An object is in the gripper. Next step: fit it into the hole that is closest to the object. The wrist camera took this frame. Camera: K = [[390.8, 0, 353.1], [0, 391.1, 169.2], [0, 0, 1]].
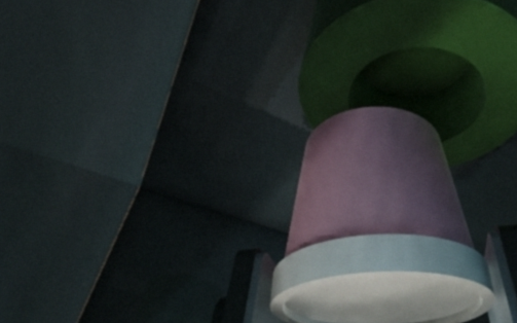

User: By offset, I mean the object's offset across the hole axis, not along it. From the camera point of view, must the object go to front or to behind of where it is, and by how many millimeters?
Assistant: To behind, 4.1 mm

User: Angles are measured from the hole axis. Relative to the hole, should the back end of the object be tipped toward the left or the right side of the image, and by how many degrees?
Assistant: Toward the left side, 5 degrees

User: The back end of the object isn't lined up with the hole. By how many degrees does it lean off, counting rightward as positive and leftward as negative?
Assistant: +5°

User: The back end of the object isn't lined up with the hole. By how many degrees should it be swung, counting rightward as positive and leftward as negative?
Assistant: -5°

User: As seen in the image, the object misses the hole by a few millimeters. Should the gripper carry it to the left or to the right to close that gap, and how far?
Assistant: To the right, 14.7 mm
